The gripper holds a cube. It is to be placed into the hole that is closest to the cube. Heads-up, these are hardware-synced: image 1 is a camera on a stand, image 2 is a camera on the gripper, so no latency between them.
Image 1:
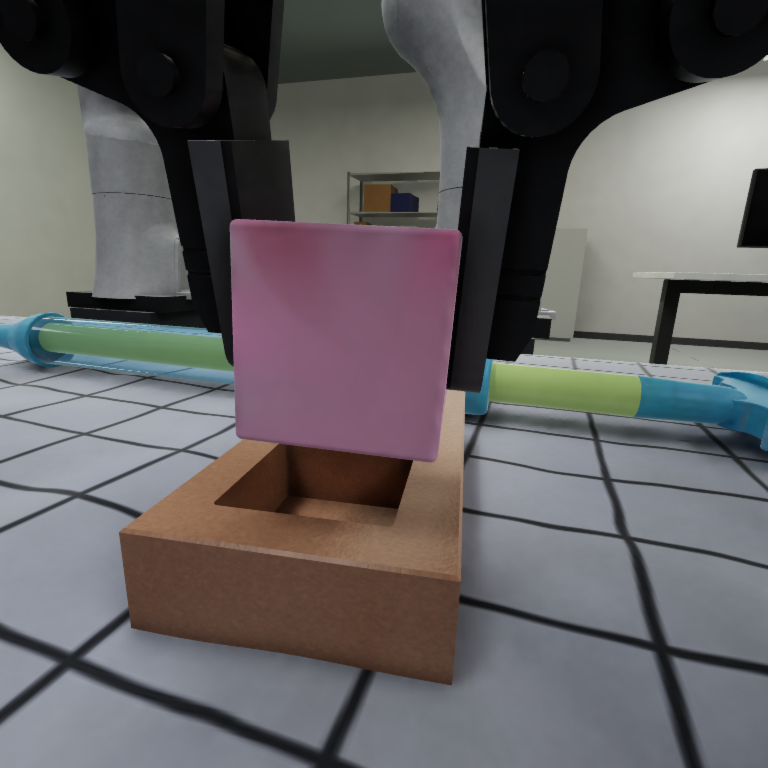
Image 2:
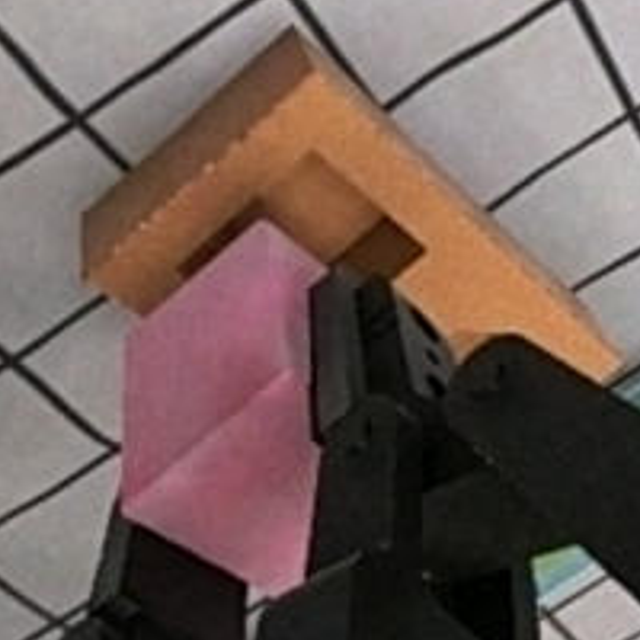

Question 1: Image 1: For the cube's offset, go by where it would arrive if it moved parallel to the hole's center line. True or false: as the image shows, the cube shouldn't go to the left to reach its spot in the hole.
False

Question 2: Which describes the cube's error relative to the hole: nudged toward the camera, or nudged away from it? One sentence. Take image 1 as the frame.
It's nudged toward the camera.

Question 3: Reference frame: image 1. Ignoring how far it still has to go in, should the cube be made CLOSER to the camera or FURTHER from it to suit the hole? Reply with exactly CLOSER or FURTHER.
FURTHER

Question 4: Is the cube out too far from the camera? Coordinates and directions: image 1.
No

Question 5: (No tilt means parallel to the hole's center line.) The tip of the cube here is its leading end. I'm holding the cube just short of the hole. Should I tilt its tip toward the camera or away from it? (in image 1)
Toward the camera.

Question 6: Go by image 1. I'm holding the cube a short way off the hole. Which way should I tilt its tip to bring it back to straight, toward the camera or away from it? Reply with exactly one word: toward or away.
toward
